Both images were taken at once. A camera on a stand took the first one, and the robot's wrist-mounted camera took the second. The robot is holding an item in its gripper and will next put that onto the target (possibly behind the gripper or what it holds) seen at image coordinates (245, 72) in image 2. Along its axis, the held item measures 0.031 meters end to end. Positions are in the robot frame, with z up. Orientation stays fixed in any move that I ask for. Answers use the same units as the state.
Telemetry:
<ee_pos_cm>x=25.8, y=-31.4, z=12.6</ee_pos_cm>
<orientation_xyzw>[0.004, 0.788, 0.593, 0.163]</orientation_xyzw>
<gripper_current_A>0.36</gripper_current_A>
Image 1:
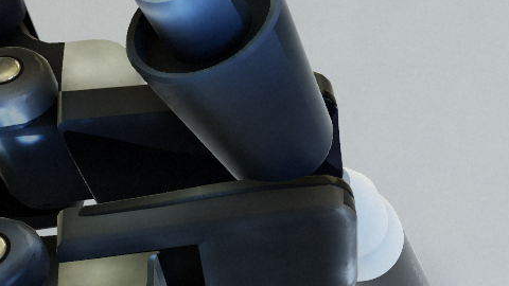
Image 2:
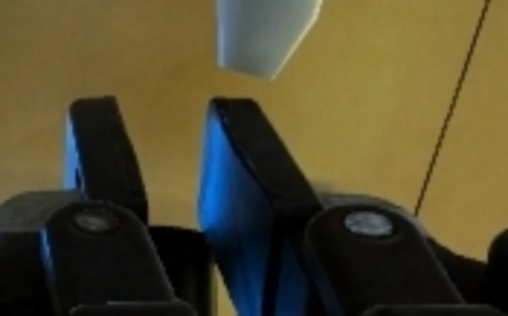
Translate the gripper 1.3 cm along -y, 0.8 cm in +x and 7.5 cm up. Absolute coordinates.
x=26.6, y=-32.7, z=20.1

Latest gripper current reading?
0.36 A
